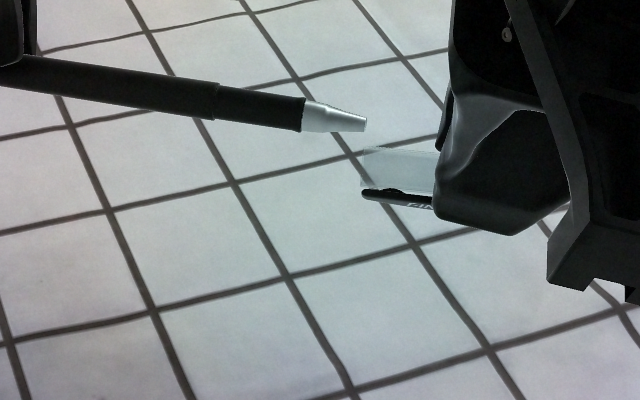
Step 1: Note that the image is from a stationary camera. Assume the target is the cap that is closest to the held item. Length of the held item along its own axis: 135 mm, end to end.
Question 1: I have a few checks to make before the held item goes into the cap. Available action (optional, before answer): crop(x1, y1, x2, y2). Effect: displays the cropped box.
crop(240, 30, 430, 220)
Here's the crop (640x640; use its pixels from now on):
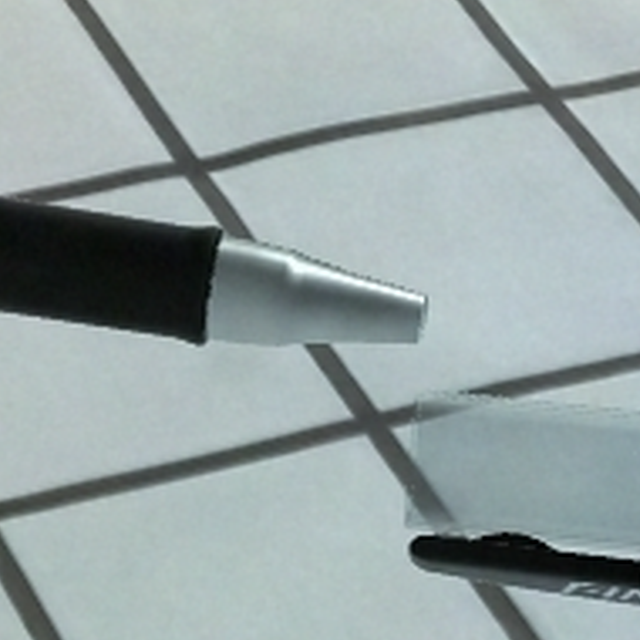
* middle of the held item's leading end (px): [425, 319]
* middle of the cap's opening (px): [412, 459]
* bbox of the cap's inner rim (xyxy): [404, 394, 419, 523]
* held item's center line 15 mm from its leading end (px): [218, 288]
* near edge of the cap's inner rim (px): [408, 459]
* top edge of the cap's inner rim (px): [418, 394]
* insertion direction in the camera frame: [0.99, 0.10, -0.08]
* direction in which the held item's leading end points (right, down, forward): [0.99, 0.16, -0.07]
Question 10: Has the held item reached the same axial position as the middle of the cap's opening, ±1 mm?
yes
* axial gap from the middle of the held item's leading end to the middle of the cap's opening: 0.4 mm
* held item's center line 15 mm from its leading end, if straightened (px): [217, 300]
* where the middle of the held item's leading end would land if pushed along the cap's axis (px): [432, 320]
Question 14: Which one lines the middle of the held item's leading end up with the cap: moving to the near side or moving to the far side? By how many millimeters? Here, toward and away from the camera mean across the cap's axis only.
Unclear from this view: probably between 16.0 mm to the near side and 1.0 mm to the far side. I'd look again from closer, or from another side.
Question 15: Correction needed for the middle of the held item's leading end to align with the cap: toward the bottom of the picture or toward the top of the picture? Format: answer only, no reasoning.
down
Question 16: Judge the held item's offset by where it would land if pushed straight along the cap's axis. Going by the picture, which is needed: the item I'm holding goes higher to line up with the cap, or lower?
lower
